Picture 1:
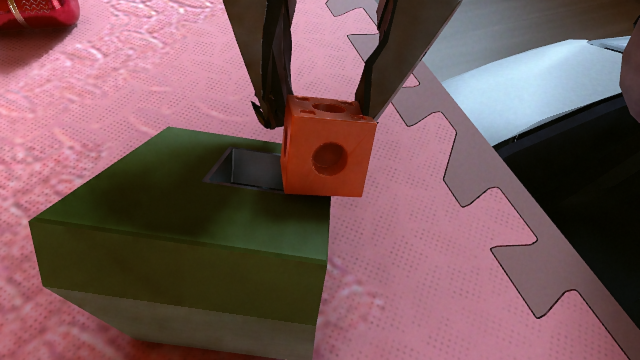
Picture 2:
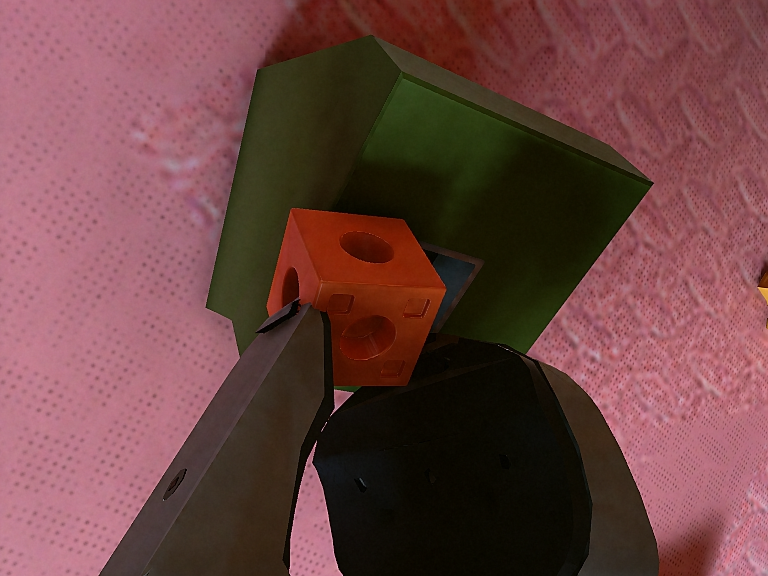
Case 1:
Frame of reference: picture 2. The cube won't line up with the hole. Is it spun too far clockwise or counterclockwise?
It's spun 11° too far counterclockwise.
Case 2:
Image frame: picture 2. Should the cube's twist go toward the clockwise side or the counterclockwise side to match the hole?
clockwise
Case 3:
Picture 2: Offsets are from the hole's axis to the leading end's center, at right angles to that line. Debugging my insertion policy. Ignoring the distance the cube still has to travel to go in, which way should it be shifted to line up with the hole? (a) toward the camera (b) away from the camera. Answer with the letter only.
b
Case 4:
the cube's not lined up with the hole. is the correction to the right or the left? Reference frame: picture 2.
to the right
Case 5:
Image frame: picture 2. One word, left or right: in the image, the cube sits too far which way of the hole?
left
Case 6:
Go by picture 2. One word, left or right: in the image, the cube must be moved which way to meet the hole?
right
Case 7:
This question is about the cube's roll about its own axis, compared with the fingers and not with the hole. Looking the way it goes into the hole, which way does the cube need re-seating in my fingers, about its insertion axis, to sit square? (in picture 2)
Clockwise
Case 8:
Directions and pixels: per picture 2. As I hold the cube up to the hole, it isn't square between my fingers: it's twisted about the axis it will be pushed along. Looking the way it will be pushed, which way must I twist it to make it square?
Clockwise
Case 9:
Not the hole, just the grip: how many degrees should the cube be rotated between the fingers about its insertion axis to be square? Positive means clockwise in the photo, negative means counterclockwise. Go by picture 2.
11°
